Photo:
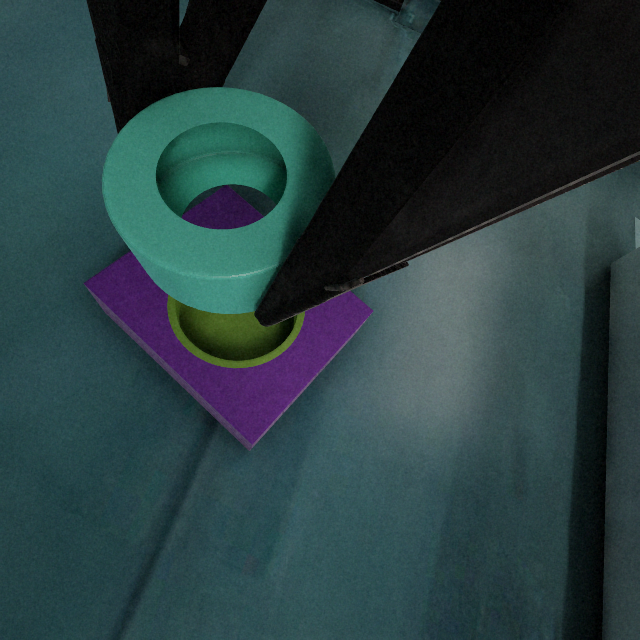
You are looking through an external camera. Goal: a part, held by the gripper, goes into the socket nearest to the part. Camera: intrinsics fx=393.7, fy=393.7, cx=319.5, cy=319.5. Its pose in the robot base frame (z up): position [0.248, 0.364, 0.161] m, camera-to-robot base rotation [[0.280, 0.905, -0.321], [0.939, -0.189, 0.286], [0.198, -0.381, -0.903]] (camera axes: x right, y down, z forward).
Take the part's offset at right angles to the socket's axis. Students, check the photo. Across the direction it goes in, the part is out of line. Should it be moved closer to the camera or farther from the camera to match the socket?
Farther

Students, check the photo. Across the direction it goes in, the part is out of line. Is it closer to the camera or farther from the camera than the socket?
Closer

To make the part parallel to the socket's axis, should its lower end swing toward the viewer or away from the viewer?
Toward

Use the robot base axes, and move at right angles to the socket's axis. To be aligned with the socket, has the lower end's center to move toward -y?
No

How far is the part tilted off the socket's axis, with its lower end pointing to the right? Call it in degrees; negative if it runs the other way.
6

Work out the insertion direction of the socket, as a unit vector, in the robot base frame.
[0.00, 0.00, -1.00]

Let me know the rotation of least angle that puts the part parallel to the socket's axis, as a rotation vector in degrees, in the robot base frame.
[-6, -3, 0]

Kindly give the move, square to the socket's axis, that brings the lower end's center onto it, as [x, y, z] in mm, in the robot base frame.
[-6.3, 3.3, 0.0]

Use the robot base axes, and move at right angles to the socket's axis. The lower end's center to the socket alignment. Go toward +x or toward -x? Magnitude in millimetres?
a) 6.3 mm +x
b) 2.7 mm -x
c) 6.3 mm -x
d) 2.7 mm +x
c
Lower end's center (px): [233, 227]
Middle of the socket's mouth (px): [238, 302]
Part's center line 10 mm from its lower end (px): [228, 202]
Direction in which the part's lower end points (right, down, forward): [-0.11, 0.31, 0.94]
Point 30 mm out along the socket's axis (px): [239, 260]
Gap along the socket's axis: 56.3 mm
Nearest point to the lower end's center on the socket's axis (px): [241, 204]
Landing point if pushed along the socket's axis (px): [233, 320]
